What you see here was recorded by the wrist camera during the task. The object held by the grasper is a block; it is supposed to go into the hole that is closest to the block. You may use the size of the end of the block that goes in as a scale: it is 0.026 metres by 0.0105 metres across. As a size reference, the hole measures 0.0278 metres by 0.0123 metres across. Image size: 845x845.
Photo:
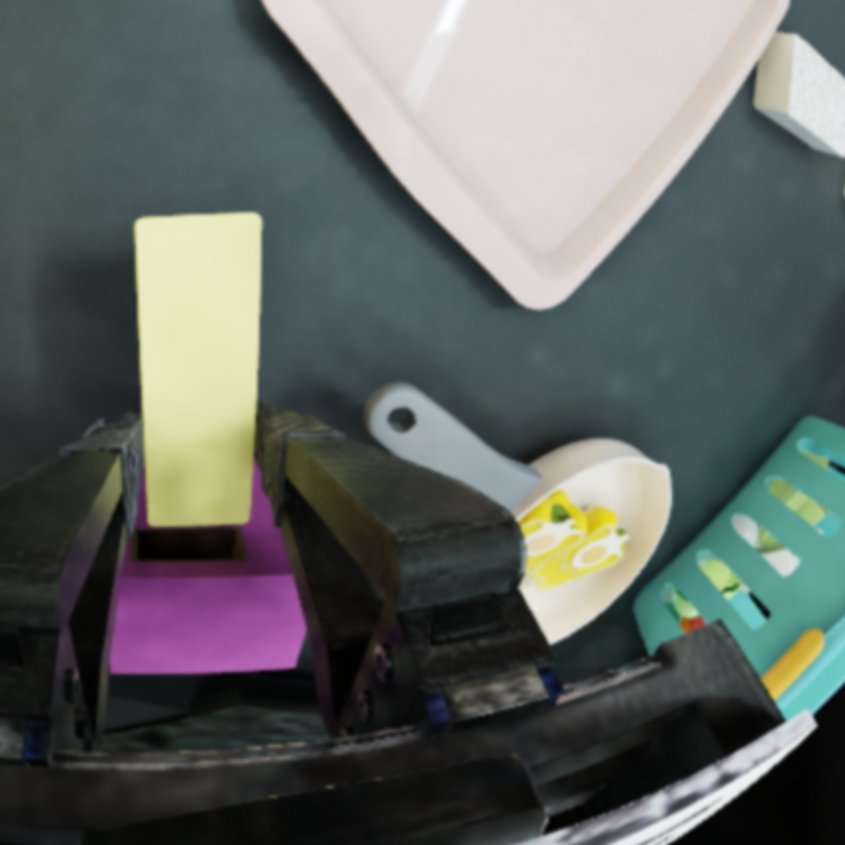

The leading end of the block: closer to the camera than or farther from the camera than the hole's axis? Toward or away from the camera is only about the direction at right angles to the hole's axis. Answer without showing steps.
Closer
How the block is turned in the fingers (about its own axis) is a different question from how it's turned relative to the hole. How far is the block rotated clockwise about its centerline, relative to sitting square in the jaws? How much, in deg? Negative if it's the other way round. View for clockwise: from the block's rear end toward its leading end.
+1
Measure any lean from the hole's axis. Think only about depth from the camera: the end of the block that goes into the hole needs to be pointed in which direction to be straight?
Away from the camera
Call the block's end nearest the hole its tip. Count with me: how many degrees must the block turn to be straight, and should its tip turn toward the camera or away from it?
5 degrees, away from the camera.
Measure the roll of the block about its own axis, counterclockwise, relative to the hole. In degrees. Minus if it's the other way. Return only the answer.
-2
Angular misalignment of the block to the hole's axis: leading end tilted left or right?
Right
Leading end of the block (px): (198, 516)
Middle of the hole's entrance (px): (188, 544)
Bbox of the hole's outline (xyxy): [137, 529, 241, 560]
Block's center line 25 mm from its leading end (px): (197, 430)
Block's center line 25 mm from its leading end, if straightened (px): (204, 435)
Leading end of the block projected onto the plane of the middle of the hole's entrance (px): (195, 548)
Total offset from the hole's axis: 2.5 mm
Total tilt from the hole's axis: 6°
